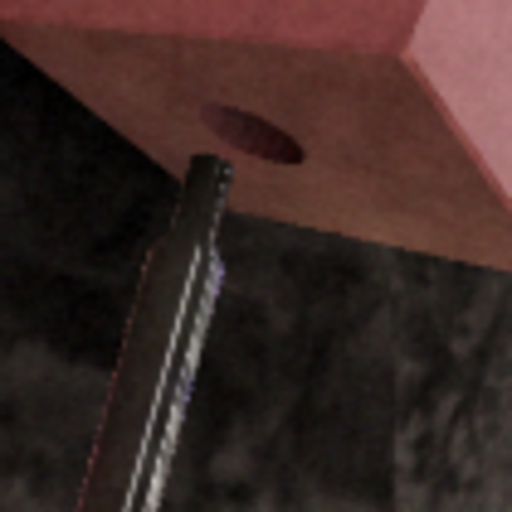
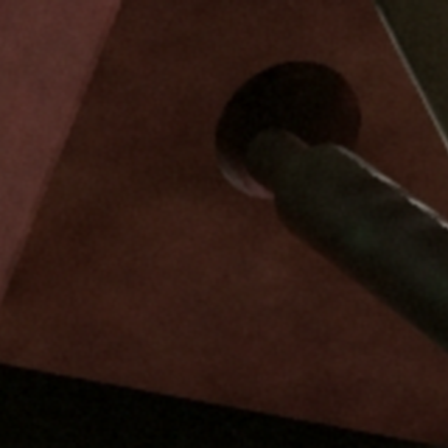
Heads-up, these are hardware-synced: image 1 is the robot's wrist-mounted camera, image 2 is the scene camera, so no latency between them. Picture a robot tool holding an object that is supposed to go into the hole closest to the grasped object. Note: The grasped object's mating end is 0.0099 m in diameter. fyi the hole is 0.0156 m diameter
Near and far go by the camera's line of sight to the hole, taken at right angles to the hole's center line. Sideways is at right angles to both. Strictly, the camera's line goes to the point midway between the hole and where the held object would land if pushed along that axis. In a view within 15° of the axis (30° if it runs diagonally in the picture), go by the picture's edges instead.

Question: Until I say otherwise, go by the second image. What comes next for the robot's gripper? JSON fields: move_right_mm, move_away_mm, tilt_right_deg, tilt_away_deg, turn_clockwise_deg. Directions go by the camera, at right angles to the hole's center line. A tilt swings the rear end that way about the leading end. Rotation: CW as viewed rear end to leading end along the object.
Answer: {"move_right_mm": 2.8, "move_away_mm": 2.6, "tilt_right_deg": -8, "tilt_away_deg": 9, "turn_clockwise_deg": 0}
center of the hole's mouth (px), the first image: (250, 135)
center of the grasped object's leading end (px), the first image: (212, 165)
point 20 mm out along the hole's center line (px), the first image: (189, 280)
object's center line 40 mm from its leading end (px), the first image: (130, 461)
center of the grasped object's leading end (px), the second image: (273, 157)
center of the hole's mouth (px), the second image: (288, 130)
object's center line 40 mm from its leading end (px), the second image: (427, 271)
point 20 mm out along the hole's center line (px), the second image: (356, 223)
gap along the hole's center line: 6.0 mm
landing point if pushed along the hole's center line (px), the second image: (252, 129)
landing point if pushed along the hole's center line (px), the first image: (231, 119)
